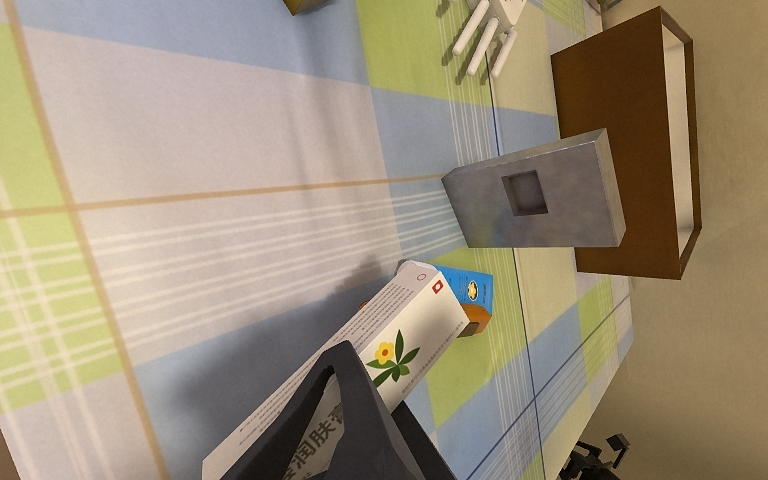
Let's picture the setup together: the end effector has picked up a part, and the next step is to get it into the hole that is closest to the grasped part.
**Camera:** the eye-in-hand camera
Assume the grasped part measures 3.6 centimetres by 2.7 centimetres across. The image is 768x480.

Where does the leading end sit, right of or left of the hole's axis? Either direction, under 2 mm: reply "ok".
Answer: ok

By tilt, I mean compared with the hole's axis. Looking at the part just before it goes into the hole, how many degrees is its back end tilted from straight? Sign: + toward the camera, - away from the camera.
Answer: -12°

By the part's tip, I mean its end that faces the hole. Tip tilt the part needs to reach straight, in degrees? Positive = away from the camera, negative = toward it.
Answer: +12°

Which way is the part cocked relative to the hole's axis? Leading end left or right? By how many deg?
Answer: 1° right

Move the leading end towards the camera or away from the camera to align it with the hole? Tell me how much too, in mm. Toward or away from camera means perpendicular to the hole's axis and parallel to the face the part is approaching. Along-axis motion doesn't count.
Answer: 5.9 mm away

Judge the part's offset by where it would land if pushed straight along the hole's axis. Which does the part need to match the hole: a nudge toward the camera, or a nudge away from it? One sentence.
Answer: It needs a nudge away from the camera.
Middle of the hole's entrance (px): (524, 194)
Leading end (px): (438, 291)
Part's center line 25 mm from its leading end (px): (407, 324)
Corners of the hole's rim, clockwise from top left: (500, 176), (536, 169), (548, 213), (513, 216)
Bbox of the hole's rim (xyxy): [500, 169, 548, 216]
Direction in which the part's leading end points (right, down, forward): [0.70, -0.61, 0.36]
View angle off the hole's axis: 33°
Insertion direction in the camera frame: [0.66, -0.53, 0.54]
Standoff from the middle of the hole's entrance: 126.8 mm
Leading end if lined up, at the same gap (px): (434, 295)
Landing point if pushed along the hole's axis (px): (529, 189)
